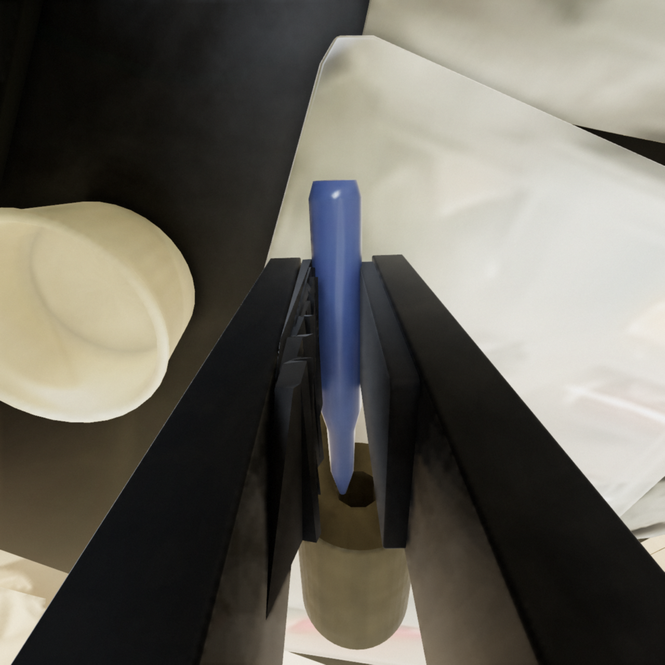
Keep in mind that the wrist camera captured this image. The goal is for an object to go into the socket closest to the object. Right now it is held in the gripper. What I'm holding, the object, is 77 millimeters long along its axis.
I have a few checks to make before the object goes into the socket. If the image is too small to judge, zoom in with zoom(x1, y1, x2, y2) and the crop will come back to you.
zoom(270, 350, 480, 560)
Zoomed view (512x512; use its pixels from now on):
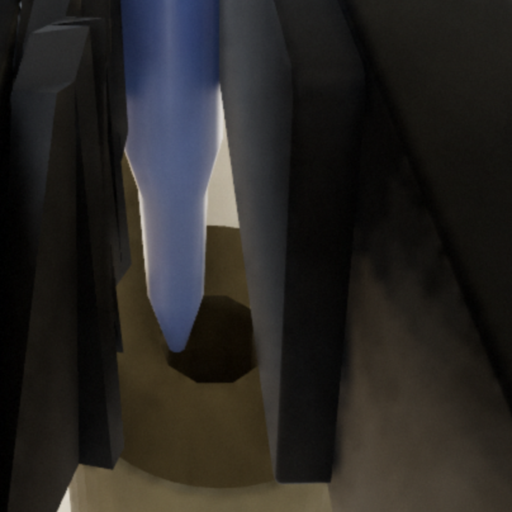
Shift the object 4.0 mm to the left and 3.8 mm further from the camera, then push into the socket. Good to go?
Not yet. That move goes the wrong way. Swing the object's back end 4.0 degrees nearer to the camera, pivoting on its leading end. Move the object 4.0 mm to the right and 3.8 mm further from the camera. Then slide it straight in.
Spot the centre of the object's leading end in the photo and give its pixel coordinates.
(176, 345)
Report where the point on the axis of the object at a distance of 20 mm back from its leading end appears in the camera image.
(173, 198)
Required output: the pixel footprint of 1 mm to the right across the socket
8.7
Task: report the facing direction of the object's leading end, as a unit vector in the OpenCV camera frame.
[0.03, 0.91, 0.41]
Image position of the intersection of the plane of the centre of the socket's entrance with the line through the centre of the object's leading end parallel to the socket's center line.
(177, 364)
